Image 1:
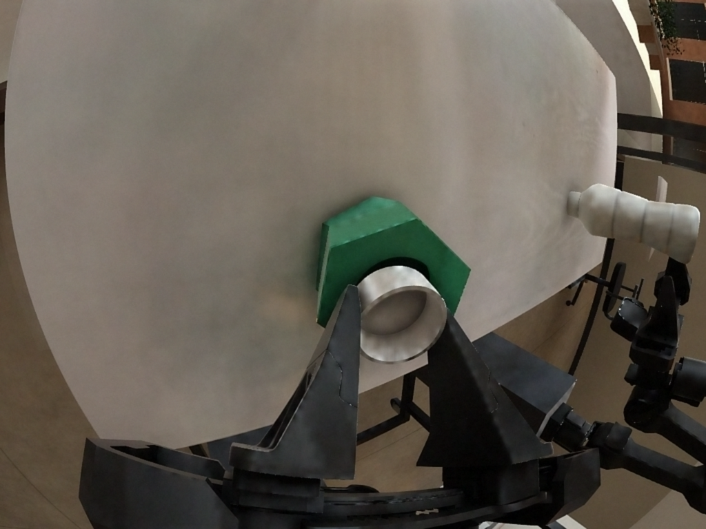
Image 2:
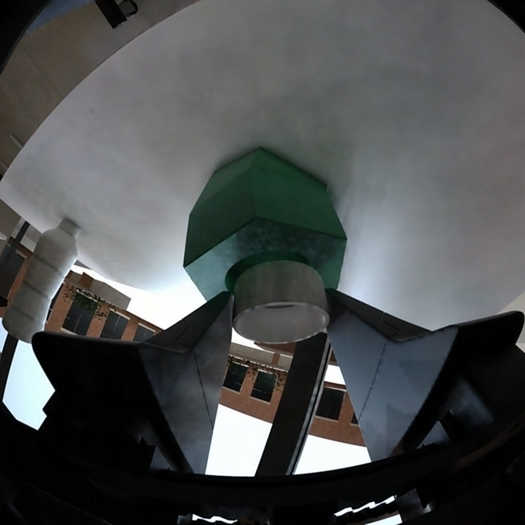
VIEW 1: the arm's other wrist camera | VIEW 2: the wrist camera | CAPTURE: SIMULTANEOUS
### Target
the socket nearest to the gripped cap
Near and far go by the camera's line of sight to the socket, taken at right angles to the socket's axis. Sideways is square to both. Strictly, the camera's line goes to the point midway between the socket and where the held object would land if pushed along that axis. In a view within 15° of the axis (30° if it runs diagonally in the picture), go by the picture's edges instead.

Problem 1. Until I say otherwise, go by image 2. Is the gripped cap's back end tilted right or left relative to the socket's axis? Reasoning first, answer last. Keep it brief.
Leading end at (279,285)
10 mm back along its center line: (280,305)
If it were straight, that would be at (282,306)
The difference has a component of 2.1 px left
At about 2.43 px/mm, that's 2.1 / 2.43 = 0.9 mm
Its back end leans asin(0.9 / 10) = 5° that way, so its leading end points right
Final answer: Left

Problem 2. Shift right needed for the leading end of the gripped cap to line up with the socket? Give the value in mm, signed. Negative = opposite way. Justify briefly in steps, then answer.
Leading end at (279,285), socket at (270,280)
Gap along the axis ≈ 3.9 mm
Pushed straight in, it lands at (277,278)
Its miss has a component of 7.9 px right
Scale that way ≈ 2.26 px/mm
Offset = 7.9 / 2.26 = 3.5 mm
Final answer: -3.5
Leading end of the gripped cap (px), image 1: (389,302)
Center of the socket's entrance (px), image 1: (395,297)
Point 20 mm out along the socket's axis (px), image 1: (405,321)
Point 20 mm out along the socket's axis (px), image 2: (276,321)
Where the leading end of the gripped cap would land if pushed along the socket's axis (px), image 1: (387,298)

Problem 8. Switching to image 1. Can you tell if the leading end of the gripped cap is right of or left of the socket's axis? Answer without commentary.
Left

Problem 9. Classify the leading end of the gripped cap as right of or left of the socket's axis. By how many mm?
Left, 3.3 mm

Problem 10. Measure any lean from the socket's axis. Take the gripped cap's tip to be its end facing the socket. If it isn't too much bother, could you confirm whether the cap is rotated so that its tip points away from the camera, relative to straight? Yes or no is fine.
No

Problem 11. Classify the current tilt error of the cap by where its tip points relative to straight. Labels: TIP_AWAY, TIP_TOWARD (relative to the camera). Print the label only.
TIP_TOWARD
